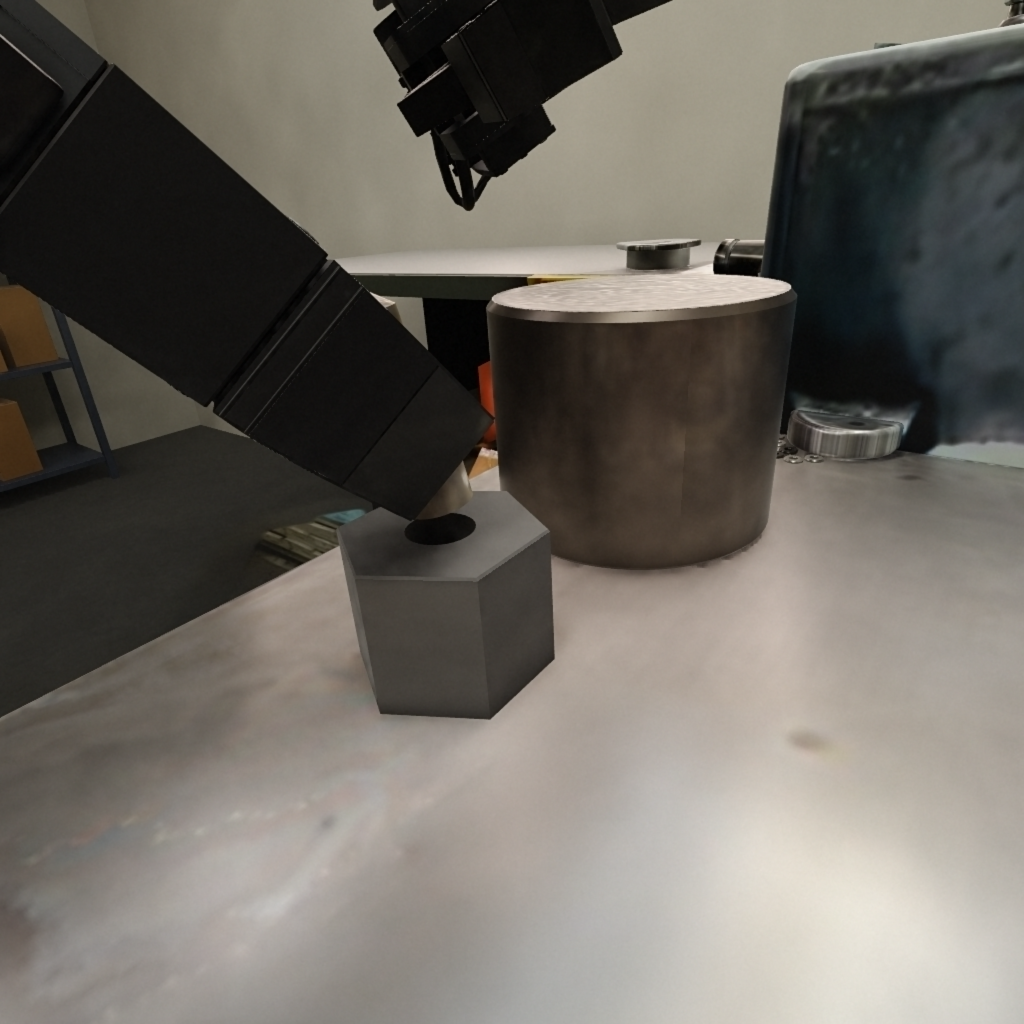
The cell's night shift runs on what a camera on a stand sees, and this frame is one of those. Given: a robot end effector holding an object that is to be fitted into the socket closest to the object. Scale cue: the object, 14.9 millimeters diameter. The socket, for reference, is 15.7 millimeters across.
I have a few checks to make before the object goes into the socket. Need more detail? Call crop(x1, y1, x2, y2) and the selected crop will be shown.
crop(260, 230, 610, 580)
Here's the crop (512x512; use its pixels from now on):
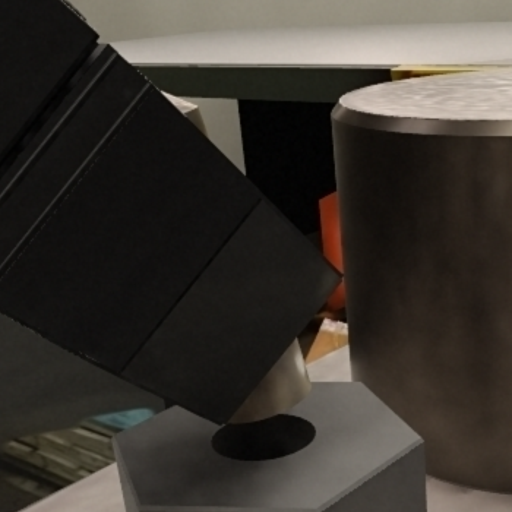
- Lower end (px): (262, 398)
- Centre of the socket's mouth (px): (263, 436)
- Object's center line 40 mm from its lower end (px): (172, 127)
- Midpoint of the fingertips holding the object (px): (253, 330)
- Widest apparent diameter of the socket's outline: 105 px
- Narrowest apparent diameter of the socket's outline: 46 px
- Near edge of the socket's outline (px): (266, 460)
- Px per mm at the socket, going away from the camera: 2.9
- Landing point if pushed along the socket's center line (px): (266, 435)
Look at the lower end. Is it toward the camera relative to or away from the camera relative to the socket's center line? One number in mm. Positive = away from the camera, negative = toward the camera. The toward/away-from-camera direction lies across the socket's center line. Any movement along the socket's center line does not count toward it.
0.1
